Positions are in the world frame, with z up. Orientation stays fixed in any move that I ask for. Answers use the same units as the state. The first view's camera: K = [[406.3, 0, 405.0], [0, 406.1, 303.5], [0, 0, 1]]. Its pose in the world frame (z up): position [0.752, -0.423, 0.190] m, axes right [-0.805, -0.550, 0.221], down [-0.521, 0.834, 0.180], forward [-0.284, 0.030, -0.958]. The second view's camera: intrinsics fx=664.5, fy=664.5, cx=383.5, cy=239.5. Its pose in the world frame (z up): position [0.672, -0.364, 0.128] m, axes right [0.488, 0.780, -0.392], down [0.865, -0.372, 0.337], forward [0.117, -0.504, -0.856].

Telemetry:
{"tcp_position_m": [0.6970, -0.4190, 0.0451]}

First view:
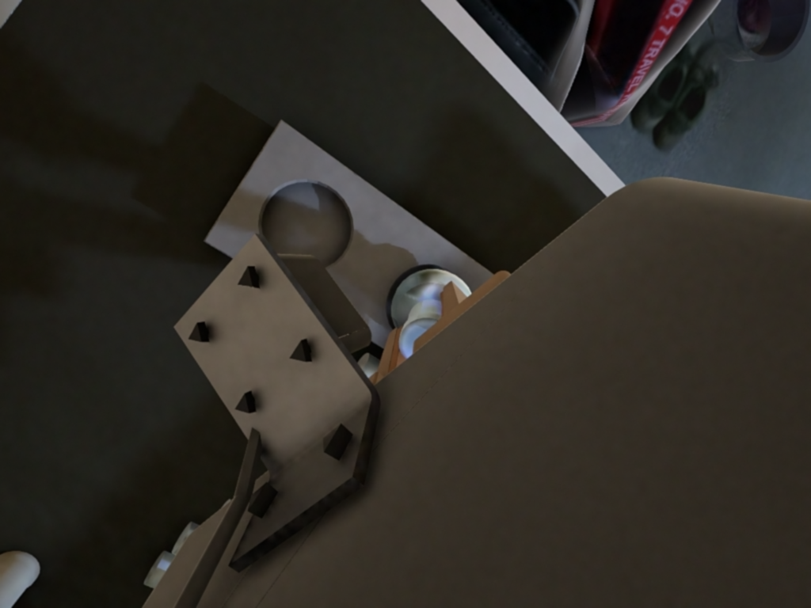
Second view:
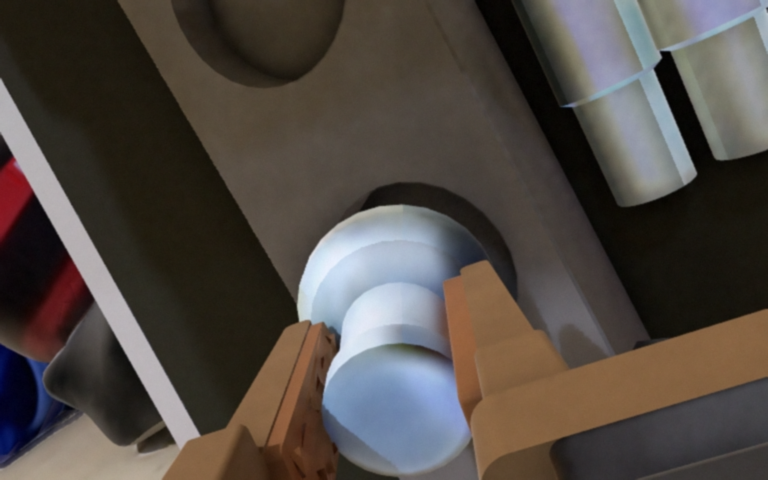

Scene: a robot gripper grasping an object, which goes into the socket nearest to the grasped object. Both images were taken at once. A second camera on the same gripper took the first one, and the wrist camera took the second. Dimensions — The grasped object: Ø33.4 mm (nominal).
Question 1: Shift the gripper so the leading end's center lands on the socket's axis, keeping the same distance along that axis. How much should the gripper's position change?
[-0.0001, 0.0005, 0.0000]
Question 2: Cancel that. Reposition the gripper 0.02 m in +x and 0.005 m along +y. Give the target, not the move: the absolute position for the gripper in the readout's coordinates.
[0.7170, -0.4140, 0.0451]
